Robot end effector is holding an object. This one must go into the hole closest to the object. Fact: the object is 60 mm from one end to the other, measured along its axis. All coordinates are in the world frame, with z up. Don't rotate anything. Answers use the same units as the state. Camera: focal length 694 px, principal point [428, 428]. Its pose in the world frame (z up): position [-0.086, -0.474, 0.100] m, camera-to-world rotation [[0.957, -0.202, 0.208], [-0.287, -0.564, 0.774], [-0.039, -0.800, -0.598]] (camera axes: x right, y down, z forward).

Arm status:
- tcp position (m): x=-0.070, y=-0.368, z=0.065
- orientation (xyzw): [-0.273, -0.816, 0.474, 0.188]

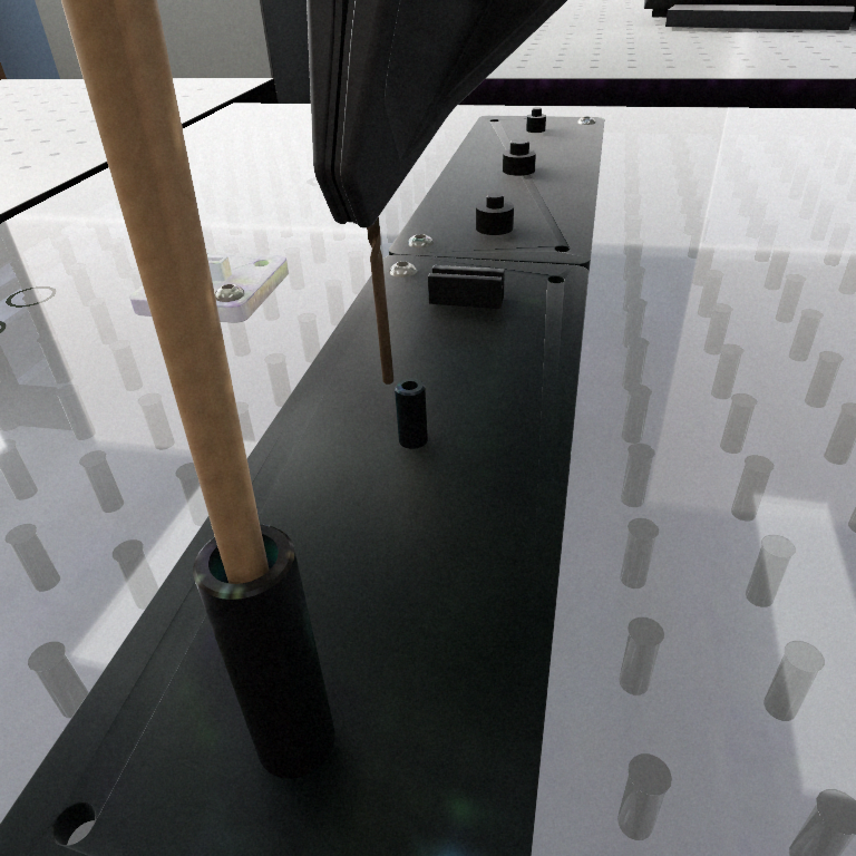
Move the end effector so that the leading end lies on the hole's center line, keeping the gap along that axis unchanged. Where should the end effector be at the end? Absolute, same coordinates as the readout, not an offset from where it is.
x=-0.065, y=-0.367, z=0.065
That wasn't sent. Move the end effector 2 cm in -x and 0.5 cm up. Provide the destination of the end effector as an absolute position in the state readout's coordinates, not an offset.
x=-0.090, y=-0.368, z=0.070
